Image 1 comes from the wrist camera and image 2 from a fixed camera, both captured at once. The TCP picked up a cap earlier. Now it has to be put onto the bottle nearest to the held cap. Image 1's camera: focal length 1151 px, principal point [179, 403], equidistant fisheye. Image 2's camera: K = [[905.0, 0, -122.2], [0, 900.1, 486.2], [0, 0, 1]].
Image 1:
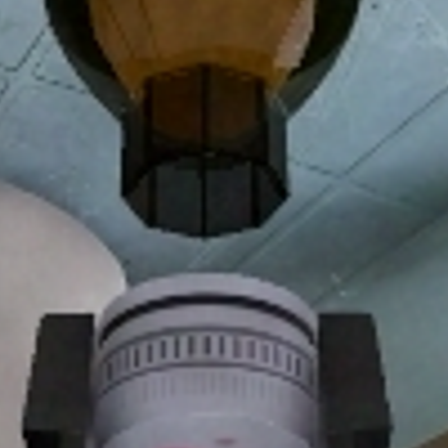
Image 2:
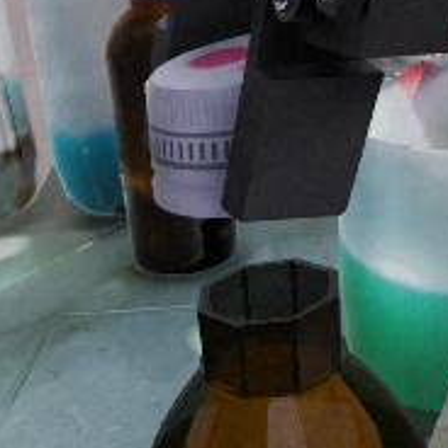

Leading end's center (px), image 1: [207, 330]
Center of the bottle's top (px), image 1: [204, 195]
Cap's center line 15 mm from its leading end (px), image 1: [207, 433]
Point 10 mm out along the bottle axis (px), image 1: [205, 256]
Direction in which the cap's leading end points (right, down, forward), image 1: [0.01, -0.90, 0.43]
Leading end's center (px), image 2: [249, 179]
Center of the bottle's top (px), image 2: [267, 290]
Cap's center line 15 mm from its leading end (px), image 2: [245, 82]
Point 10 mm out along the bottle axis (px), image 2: [263, 236]
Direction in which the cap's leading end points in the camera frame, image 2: [0.27, 0.79, 0.56]
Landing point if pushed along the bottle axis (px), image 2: [258, 293]
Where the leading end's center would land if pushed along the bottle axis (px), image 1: [205, 201]

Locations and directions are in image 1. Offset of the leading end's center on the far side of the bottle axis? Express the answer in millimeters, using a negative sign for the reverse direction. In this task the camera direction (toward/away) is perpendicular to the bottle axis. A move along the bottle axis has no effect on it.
2

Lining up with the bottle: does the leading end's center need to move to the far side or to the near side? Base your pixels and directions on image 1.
Near side

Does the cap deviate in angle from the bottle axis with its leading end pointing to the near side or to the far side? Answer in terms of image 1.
Far side

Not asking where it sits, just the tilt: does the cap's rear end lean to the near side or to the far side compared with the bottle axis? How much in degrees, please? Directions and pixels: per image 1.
Near side, 2°
